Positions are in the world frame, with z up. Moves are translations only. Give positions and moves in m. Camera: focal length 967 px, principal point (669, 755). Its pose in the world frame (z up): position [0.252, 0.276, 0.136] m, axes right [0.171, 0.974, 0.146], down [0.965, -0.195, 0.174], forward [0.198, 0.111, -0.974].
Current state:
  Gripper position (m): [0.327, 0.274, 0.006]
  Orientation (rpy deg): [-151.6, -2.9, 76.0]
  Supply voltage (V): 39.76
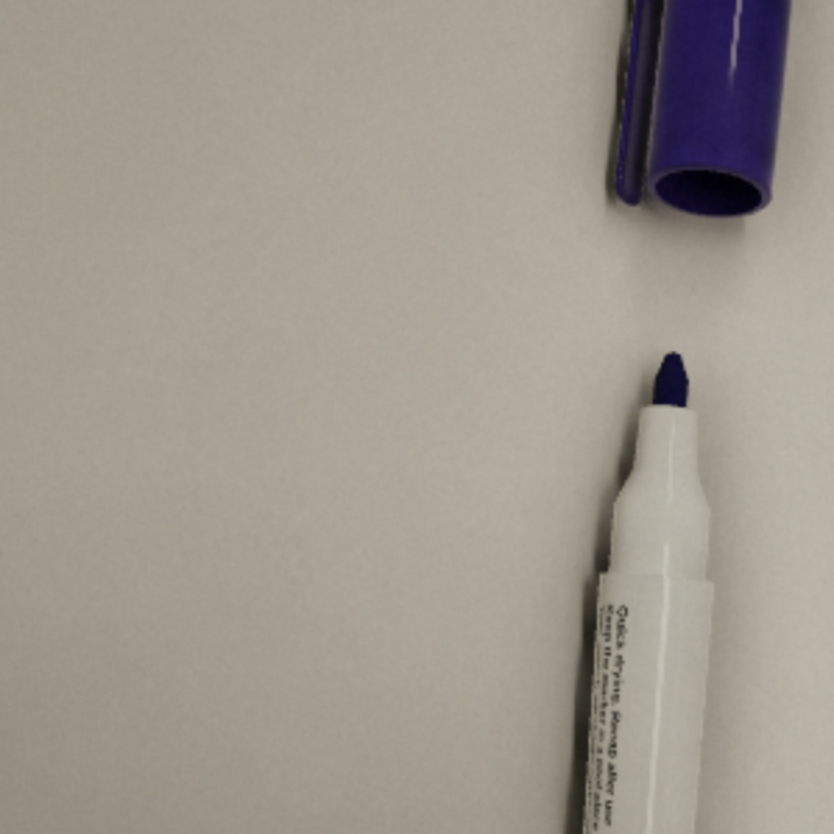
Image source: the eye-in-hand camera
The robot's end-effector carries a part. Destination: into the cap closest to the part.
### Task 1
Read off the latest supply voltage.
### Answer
39.76 V
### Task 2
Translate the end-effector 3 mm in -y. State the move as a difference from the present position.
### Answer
[0.000, -0.003, 0.000]
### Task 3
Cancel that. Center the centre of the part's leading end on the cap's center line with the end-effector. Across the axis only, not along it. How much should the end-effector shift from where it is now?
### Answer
[0.001, 0.002, 0.001]
